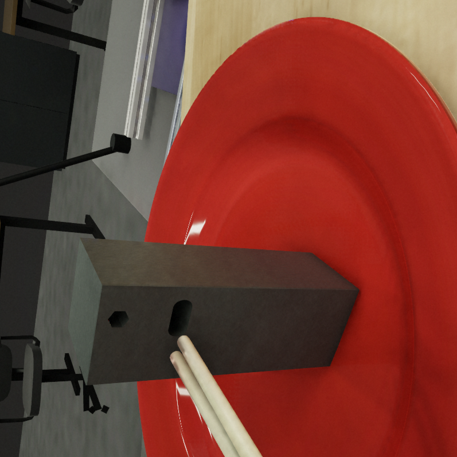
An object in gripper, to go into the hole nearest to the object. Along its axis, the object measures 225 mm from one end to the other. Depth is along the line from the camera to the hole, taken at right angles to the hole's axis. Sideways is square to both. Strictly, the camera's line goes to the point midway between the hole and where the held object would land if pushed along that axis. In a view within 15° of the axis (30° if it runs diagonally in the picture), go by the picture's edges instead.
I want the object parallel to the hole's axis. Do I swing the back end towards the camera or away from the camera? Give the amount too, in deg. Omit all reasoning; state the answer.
towards, 20.0°

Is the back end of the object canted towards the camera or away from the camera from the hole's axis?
away
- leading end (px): (177, 346)
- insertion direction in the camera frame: [-0.44, -0.46, 0.77]
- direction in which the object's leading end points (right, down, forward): [-0.52, -0.68, 0.51]
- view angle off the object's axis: 60.4°
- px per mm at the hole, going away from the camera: 2.5
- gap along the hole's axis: 11.2 mm
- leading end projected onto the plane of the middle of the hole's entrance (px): (165, 325)
